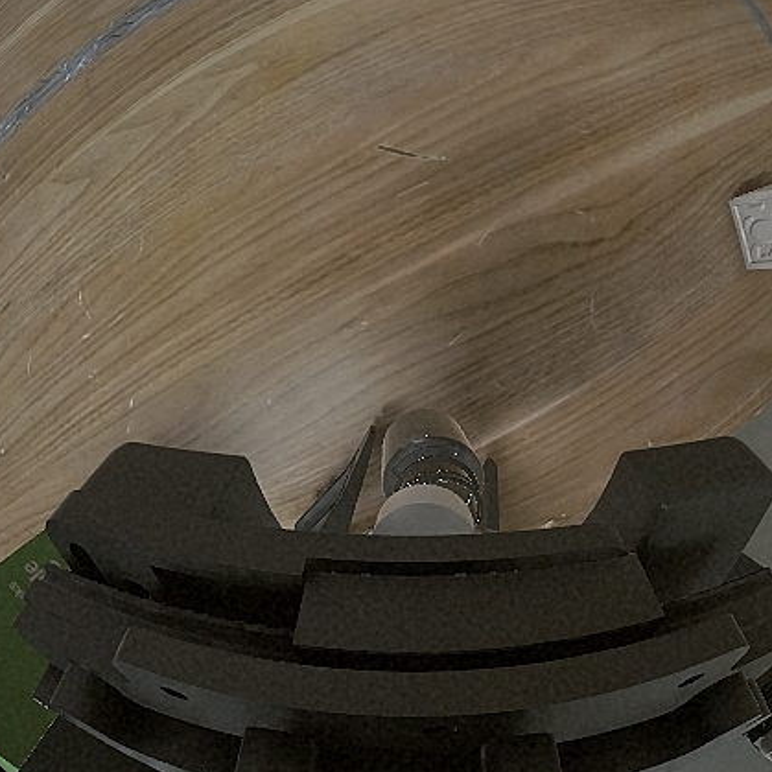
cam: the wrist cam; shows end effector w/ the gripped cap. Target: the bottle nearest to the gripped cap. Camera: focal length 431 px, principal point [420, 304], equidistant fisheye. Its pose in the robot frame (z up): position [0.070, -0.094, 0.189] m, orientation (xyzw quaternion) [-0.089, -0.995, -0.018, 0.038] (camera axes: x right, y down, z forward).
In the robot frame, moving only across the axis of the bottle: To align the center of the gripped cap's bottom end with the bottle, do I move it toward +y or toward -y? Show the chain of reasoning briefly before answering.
Move to the right ≈ 7.5 mm, along [-1.00, -0.01, 0.00]
Move further from the camera ≈ -2.2 mm, along [-0.01, 1.00, 0.00]
y: 7.5 × -0.01 + -2.2 × 1.0 = -2.3 mm
Answer: -y
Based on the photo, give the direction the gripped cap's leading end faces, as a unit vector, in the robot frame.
[-0.09, 0.12, -0.99]
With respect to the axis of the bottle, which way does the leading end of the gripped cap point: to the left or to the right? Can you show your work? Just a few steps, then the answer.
Leading end at [424, 527]
10 mm back along its center line: [424, 539]
If it were straight, that would be at [427, 541]
The difference has a component of 2.5 px to the left
At about 2.76 px/mm, that's 2.5 / 2.76 = 0.9 mm
Its back end leans asin(0.9 / 10) = 5° that way, so its leading end points to the right
Answer: Right
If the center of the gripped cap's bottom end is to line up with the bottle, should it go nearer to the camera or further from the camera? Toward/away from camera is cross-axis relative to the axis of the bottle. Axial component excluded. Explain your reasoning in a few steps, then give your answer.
Leading end at [424, 527], bottle at [441, 514]
Gap along the axis ≈ 3.7 mm
Pushed straight on, it lands at [424, 523]
Its miss has a component of 4.6 px further from the camera
Scale that way ≈ 2.11 px/mm
Offset = 4.6 / 2.11 = 2.2 mm
Answer: Nearer
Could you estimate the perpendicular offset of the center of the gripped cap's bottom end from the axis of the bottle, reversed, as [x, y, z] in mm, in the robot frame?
[-7.5, -2.3, 0.0]
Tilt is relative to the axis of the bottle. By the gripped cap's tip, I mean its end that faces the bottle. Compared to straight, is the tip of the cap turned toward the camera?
No
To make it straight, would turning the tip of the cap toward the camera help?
Yes
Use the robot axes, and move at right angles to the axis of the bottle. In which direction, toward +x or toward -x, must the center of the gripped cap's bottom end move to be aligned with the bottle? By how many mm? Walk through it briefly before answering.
Move to the right ≈ 7.5 mm, along [-1.00, -0.01, 0.00]
Move further from the camera ≈ -2.2 mm, along [-0.01, 1.00, 0.00]
x: 7.5 × -1.0 + -2.2 × -0.01 = -7.5 mm
Answer: -x, 7.5 mm
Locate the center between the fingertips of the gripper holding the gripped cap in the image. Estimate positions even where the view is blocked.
[420, 536]
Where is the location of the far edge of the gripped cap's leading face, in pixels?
[433, 567]
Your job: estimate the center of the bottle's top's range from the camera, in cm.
17.4 cm
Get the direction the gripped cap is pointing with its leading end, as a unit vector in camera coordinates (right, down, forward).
[0.04, 0.07, 1.00]
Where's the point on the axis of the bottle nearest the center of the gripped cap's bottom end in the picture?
[443, 519]
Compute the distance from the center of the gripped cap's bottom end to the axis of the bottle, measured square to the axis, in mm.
7.8 mm
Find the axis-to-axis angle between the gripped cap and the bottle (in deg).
9°
